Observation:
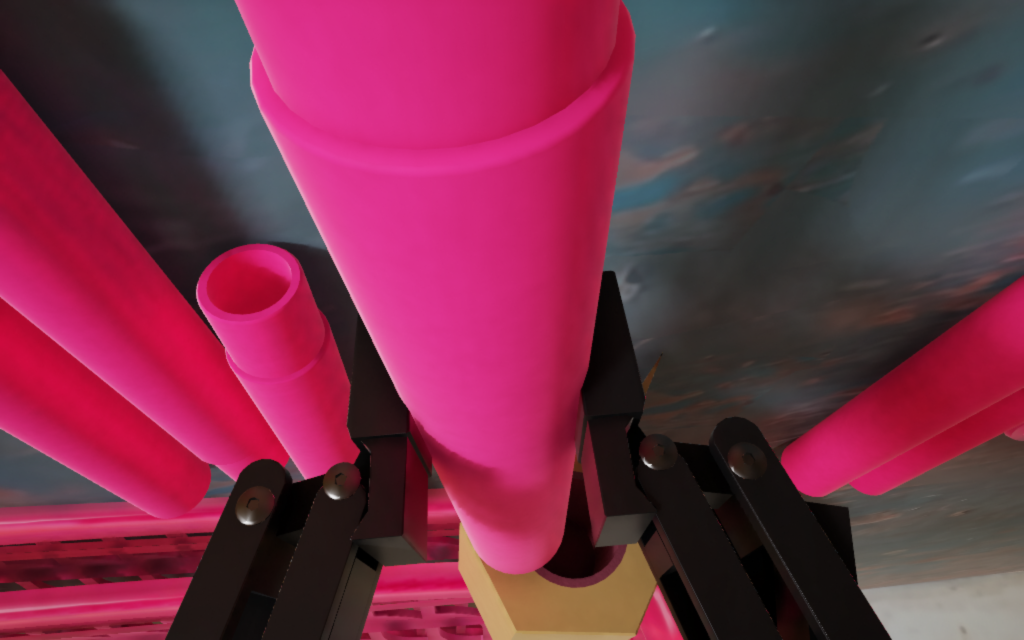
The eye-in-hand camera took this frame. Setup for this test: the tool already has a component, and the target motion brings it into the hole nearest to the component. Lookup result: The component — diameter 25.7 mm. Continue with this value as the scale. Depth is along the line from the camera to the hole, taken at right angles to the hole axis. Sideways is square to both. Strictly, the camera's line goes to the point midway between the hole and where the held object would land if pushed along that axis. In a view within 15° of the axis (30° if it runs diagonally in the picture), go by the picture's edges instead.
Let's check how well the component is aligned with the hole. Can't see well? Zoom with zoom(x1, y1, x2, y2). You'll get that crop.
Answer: zoom(330, 280, 690, 640)
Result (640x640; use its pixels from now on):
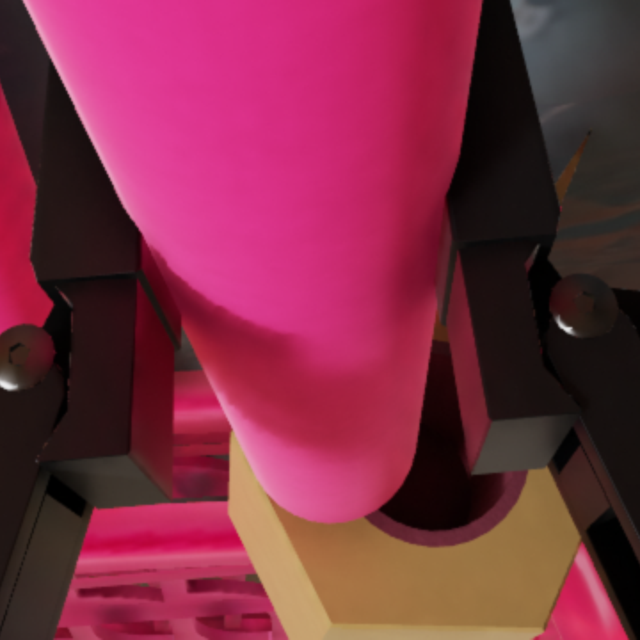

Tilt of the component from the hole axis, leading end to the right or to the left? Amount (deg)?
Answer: Right, 5 degrees

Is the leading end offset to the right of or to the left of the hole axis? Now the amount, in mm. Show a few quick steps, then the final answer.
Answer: Leading end at (331, 432), hole at (429, 437)
Gap along the axis ≈ 1.8 mm
Pushed straight in, it lands at (330, 435)
Its miss has a component of 91.4 px to the left
Scale that way ≈ 6.66 px/mm
Offset = 91.4 / 6.66 = 13.7 mm
=> Left, 13.7 mm

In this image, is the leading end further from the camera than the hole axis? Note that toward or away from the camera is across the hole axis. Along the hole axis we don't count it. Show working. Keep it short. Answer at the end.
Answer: Leading end at (331, 432), hole at (429, 437)
Gap along the axis ≈ 1.8 mm
Pushed straight in, it lands at (330, 435)
Its miss has a component of 43.5 px nearer to the camera
Scale that way ≈ 6.5 px/mm
Offset = 43.5 / 6.5 = 6.7 mm
=> No

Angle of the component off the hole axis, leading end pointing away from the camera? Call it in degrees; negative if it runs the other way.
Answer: 6

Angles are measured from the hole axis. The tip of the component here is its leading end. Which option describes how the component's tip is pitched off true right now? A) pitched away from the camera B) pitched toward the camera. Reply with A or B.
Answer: A
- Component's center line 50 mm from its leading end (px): (315, 329)
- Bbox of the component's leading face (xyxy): [246, 348, 416, 523]
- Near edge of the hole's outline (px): (394, 520)
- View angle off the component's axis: 13 degrees
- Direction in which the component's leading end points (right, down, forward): [0.04, 0.52, 0.86]
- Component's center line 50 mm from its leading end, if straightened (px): (369, 308)
